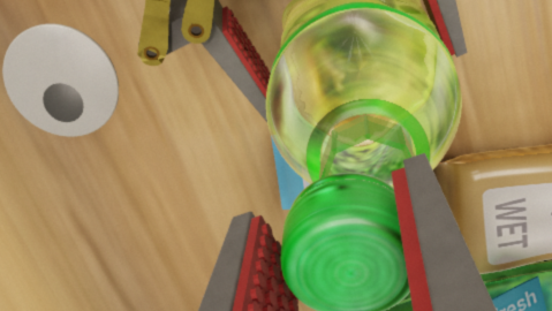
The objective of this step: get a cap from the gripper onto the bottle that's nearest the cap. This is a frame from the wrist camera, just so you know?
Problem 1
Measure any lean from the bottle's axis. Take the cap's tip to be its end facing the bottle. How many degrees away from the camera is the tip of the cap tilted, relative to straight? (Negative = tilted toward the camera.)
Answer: -8°
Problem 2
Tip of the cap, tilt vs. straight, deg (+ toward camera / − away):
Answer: 8°
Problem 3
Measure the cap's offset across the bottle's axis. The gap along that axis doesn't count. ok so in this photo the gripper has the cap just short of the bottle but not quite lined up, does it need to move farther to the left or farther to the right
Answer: farther to the right
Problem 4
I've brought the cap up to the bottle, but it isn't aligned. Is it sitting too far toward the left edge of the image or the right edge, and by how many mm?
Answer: The left edge, 6 mm
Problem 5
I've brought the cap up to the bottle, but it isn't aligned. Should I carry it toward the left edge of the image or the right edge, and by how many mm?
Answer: The right edge, 6 mm
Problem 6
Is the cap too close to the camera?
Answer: No.
